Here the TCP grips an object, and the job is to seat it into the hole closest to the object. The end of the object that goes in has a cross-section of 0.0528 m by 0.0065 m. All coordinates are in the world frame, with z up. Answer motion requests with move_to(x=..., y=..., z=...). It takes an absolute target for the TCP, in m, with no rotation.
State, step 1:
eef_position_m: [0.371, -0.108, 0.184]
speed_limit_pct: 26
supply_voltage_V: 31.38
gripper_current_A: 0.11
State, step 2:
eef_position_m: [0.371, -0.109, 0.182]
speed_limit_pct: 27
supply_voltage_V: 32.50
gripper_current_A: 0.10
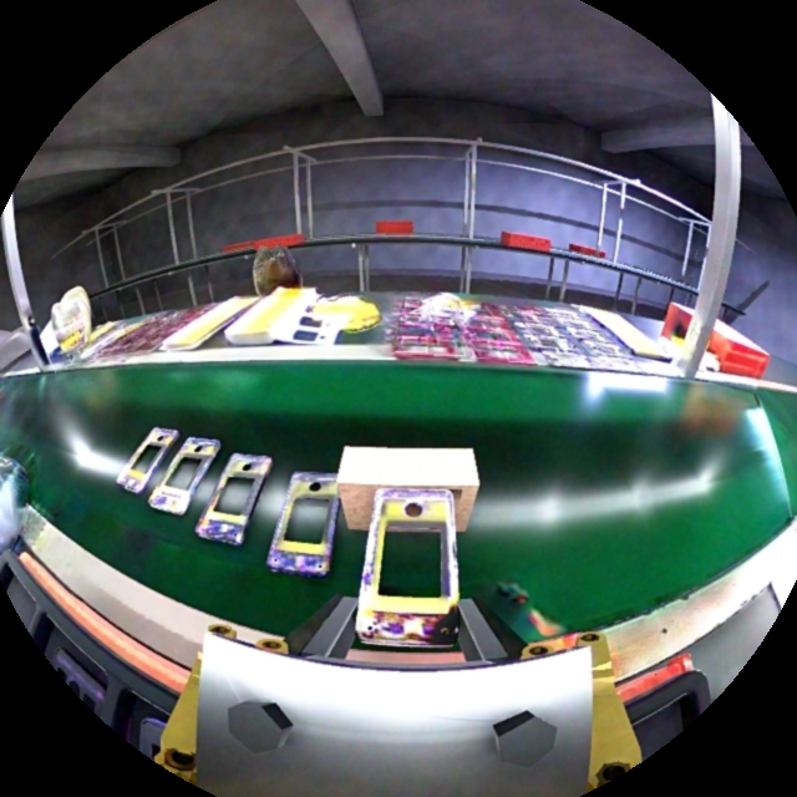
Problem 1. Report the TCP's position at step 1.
[0.371, -0.108, 0.184]
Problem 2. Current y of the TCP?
-0.109
